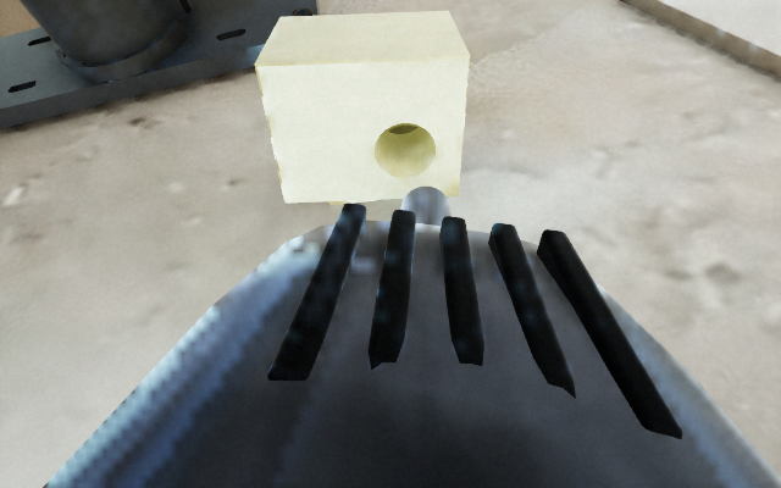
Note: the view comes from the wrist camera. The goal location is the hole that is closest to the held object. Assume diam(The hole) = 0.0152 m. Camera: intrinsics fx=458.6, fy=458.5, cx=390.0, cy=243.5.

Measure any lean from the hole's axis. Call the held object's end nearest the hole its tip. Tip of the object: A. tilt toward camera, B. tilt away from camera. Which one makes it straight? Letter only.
A
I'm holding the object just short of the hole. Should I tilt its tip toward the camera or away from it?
Toward the camera.
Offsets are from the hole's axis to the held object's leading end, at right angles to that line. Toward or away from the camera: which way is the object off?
Away from the camera
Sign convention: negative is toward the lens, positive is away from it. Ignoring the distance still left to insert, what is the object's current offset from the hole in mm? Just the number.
10.3
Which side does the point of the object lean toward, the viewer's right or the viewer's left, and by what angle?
The viewer's right, 4°
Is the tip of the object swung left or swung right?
It's swung right.
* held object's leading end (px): (425, 207)
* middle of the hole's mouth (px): (405, 151)
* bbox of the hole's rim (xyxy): [374, 123, 435, 177]
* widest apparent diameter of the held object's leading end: 49 px
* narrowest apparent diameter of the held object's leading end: 45 px
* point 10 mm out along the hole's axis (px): (407, 173)
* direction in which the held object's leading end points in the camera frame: [0.08, -0.45, 0.89]
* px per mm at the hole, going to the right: 4.0
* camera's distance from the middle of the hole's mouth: 11.6 cm
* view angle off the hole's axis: 30°
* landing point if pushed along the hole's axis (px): (422, 184)
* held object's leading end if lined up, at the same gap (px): (407, 173)
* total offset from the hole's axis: 10.8 mm
